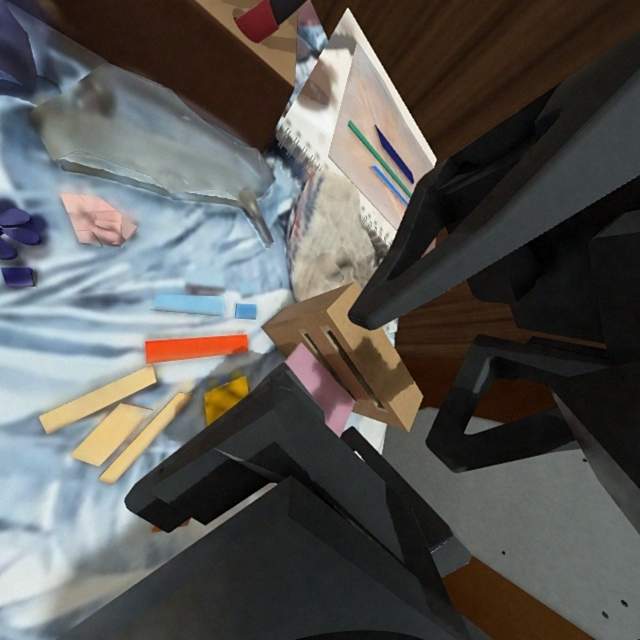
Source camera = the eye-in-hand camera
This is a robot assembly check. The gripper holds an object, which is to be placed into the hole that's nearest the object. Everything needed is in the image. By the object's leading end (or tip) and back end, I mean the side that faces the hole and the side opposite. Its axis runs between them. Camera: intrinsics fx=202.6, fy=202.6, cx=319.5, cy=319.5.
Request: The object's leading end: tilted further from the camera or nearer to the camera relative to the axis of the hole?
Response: further
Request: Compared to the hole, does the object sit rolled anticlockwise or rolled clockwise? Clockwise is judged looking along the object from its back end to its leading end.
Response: anticlockwise
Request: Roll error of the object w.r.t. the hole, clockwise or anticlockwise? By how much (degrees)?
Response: anticlockwise, 6°
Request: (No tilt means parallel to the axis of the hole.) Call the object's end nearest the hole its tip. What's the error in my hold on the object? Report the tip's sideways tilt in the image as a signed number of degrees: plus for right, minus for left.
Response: -6°
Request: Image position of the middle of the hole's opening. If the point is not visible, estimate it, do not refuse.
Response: (330, 369)
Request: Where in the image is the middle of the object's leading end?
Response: (328, 373)
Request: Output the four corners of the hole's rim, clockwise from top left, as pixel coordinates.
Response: (301, 333), (307, 333), (357, 401), (350, 399)
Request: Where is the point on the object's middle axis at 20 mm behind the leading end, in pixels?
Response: (316, 394)
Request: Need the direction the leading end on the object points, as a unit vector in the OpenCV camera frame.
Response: [0.48, -0.62, 0.61]
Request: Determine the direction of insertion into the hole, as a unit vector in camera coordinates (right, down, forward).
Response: [0.59, -0.61, 0.53]
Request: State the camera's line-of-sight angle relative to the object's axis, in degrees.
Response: 63°
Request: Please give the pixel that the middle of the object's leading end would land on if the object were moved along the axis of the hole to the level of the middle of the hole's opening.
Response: (330, 370)
